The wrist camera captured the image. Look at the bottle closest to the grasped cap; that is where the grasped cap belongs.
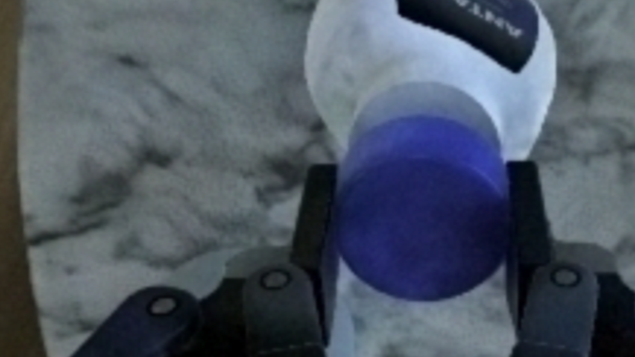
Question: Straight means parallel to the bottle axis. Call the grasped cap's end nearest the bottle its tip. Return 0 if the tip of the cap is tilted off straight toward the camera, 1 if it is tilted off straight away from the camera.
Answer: 0

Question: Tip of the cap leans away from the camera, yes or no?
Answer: No

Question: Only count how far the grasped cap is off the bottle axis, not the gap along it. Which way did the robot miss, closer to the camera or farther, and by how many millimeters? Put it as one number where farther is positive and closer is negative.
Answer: +6.1 mm

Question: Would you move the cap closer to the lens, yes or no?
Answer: Yes

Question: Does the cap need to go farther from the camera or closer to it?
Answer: Closer to the camera, by 6.1 mm.
